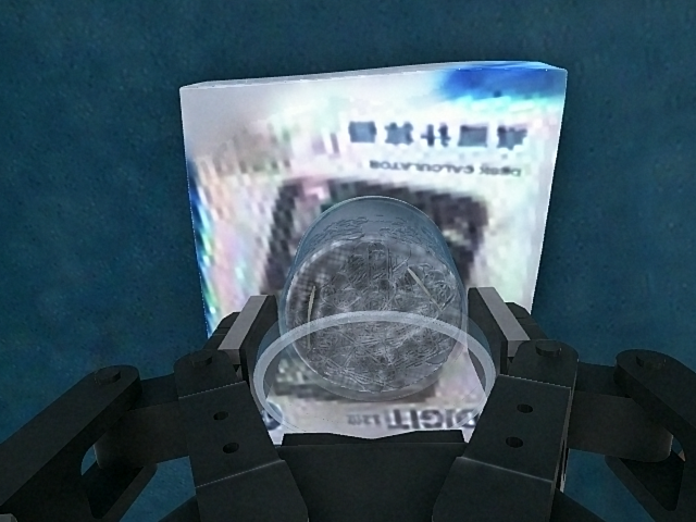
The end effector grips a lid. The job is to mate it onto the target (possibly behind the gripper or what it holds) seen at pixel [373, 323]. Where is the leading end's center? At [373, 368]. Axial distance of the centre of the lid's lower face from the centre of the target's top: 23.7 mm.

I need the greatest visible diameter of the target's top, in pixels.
193
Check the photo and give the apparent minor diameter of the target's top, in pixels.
169
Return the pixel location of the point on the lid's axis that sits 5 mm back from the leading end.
[373, 384]
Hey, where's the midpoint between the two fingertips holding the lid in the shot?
[372, 323]
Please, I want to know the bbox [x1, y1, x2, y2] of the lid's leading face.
[257, 289, 490, 426]
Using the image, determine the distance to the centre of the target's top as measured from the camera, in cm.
15.6 cm
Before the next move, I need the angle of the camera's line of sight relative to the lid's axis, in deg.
55
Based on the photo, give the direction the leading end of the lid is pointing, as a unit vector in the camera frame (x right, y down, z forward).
[0.01, -0.69, 0.72]
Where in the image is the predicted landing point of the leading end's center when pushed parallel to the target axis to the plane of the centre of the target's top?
[372, 323]
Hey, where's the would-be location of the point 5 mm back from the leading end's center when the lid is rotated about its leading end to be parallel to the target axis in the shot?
[373, 379]
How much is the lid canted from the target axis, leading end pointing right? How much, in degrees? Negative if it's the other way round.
-1
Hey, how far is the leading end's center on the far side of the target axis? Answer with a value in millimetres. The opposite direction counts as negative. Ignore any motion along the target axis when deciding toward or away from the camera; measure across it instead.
-0.2
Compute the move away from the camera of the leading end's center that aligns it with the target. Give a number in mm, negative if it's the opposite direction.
0.2
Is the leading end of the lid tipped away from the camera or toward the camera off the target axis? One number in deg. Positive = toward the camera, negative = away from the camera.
21
